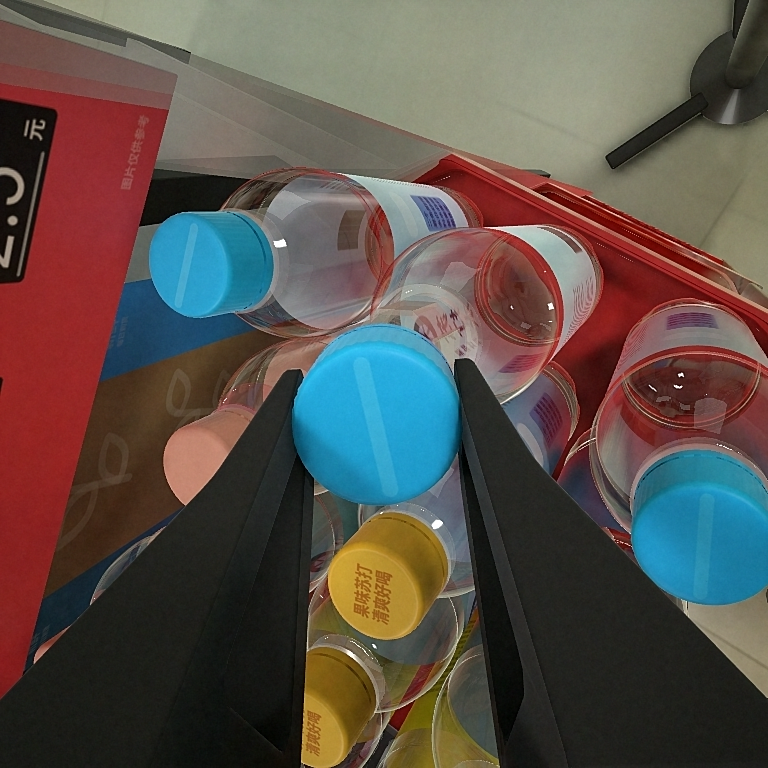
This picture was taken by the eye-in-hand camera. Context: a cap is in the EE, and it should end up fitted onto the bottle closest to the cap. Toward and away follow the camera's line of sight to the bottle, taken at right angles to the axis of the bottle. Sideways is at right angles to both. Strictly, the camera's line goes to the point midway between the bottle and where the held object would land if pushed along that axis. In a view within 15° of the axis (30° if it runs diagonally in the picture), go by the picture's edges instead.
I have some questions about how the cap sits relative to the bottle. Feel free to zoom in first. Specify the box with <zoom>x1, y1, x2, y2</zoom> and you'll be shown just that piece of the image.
<zoom>230, 220, 620, 610</zoom>
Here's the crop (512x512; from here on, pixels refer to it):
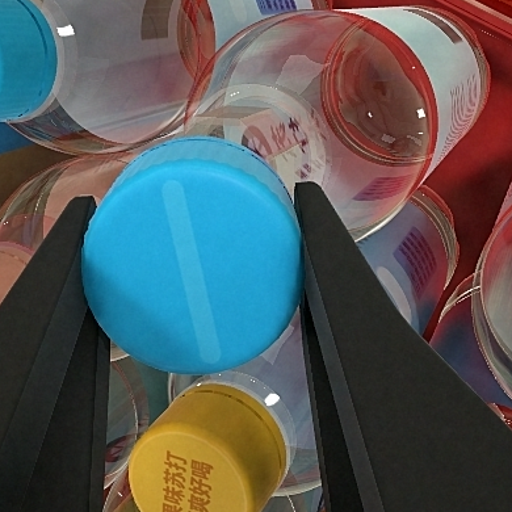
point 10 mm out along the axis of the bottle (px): (193, 187)
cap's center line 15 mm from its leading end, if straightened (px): (152, 262)
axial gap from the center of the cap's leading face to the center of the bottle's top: 31 mm
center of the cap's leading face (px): (199, 233)
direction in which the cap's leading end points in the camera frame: [0.04, -0.23, 0.97]
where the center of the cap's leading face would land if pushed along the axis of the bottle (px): (269, 190)
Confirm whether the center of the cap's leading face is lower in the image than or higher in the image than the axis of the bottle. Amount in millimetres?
7 mm lower
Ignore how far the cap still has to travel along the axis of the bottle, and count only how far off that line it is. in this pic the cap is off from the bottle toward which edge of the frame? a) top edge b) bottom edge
b
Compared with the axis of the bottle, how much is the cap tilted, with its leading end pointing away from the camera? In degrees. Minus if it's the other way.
+20.0
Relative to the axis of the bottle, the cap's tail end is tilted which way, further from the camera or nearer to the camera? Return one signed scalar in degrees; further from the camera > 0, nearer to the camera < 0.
-20.0
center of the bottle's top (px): (216, 177)
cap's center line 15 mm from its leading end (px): (194, 261)
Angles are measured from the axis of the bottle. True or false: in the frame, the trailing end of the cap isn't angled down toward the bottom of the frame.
False
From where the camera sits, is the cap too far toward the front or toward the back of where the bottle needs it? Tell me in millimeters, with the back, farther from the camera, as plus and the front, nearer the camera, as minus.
-8 mm
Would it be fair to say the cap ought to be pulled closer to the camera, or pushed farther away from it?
pushed
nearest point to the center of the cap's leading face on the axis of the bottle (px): (136, 215)
